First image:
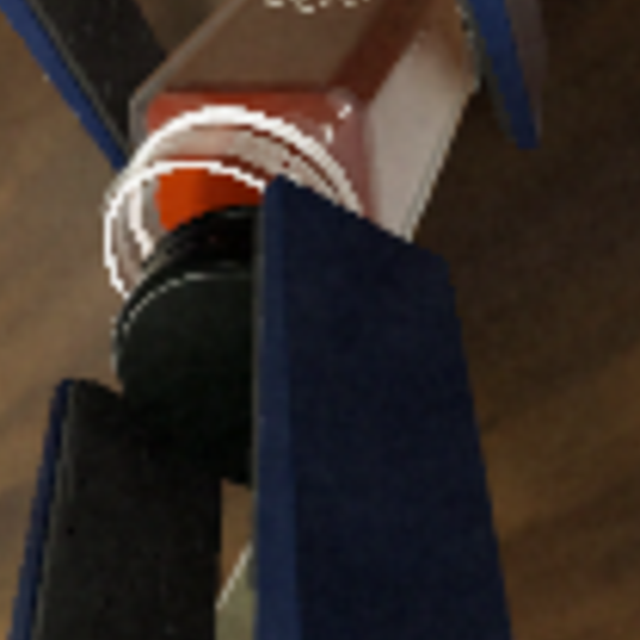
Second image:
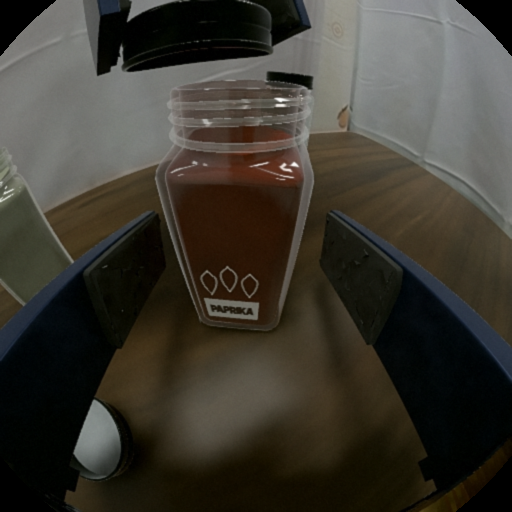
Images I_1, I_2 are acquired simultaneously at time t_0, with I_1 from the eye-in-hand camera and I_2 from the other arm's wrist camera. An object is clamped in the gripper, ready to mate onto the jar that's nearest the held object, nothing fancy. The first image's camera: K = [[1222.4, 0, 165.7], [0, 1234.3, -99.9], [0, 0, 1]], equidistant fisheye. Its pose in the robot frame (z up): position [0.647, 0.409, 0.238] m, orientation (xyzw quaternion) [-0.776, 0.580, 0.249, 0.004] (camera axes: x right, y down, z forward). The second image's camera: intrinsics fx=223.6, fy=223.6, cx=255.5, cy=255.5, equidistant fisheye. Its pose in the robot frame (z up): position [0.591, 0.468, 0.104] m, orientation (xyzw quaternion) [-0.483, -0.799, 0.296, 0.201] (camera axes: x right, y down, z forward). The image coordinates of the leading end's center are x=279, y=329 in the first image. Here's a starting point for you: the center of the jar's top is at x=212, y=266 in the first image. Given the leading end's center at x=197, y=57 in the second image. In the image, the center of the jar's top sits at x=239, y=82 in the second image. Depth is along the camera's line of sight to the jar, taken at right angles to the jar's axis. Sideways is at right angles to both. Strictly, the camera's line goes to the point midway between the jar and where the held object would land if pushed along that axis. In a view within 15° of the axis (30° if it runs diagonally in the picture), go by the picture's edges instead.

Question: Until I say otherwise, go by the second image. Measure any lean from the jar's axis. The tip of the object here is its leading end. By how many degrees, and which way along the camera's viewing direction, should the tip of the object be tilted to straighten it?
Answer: 2.4° away from the camera
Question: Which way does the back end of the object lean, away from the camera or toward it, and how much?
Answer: Away from the camera, 2.4 degrees.
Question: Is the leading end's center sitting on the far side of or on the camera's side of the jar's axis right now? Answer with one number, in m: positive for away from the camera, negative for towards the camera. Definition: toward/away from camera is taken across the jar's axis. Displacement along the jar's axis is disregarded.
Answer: 0.0070
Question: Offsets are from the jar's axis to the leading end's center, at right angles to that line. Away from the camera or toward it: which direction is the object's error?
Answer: Away from the camera.
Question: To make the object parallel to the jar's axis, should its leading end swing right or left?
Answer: Left
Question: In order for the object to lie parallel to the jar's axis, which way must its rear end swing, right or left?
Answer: Right
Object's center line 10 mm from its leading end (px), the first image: x=258, y=374
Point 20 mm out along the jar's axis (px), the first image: x=157, y=345
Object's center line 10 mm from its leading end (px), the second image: x=195, y=26
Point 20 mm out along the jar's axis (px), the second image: x=241, y=13
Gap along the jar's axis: 0.0080 m
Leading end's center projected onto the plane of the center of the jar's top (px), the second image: x=198, y=83
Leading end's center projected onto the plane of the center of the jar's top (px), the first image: x=297, y=297
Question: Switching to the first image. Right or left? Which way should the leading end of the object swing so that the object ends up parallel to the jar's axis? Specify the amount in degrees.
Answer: Right, 3.1°
